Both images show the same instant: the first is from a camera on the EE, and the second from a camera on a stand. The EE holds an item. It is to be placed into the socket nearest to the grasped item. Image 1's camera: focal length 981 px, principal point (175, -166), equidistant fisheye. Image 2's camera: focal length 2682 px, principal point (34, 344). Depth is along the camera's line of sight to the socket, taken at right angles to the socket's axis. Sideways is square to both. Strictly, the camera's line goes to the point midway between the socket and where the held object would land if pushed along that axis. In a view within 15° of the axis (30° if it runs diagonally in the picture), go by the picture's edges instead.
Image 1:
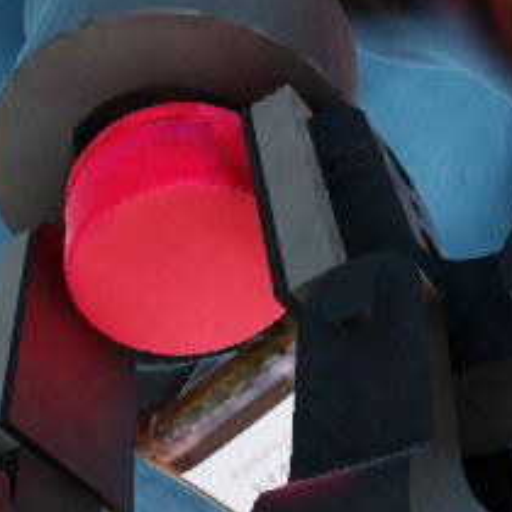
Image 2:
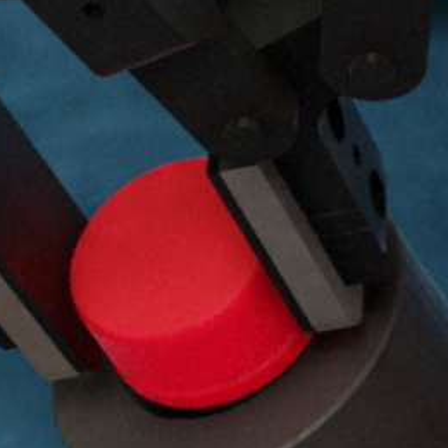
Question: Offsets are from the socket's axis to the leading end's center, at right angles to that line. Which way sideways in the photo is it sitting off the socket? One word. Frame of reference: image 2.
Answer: right
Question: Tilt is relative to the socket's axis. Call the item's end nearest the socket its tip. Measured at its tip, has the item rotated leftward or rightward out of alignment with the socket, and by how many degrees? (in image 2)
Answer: Leftward, 3°
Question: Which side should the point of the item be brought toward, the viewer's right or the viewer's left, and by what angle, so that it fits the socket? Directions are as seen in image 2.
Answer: The viewer's right, 3°
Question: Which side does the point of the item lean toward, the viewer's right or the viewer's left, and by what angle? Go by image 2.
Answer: The viewer's left, 3°
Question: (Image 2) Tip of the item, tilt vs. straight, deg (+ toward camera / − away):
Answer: -8°
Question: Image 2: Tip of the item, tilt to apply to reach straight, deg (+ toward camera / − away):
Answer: 8°
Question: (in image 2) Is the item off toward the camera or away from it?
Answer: toward
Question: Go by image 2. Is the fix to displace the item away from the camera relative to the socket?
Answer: Yes
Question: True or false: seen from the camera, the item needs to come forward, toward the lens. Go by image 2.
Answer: False
